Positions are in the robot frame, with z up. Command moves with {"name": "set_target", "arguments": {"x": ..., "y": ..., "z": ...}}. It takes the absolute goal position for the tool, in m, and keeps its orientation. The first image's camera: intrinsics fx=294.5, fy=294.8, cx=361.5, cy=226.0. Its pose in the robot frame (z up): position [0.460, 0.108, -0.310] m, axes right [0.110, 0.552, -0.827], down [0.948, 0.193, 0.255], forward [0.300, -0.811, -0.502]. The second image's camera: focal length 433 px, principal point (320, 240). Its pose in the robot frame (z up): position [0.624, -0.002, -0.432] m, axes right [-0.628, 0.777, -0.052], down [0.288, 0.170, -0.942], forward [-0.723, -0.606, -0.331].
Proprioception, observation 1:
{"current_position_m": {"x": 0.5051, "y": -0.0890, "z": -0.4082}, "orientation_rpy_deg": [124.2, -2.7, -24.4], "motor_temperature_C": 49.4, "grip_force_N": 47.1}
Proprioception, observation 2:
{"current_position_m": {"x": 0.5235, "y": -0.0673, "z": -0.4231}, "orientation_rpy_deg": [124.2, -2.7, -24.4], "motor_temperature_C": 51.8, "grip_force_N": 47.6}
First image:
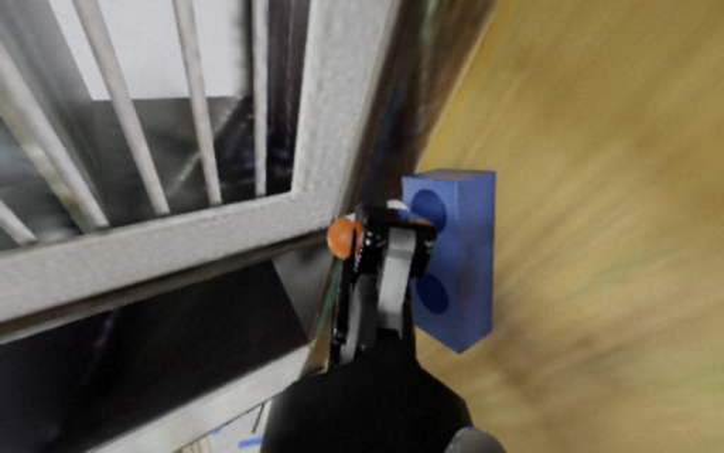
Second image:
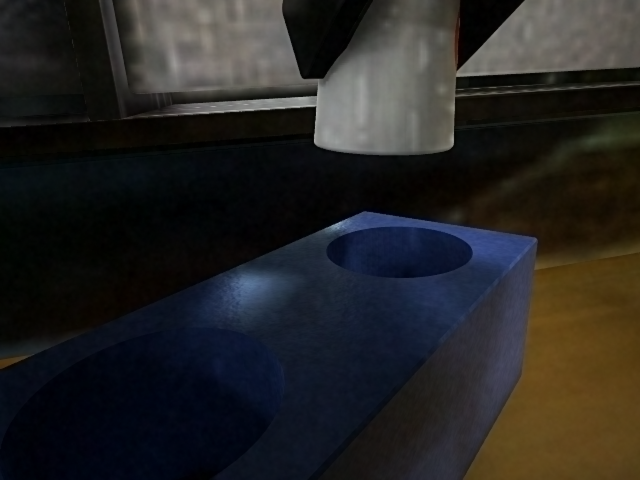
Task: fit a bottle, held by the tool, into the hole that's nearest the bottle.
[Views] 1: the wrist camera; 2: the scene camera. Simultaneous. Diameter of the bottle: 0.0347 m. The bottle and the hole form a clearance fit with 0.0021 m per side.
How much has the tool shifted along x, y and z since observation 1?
{"x": 0.0184, "y": 0.0217, "z": -0.0149}
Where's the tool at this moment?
{"x": 0.5235, "y": -0.0673, "z": -0.4231}
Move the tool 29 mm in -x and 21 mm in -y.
{"name": "set_target", "arguments": {"x": 0.4945, "y": -0.0883, "z": -0.4231}}
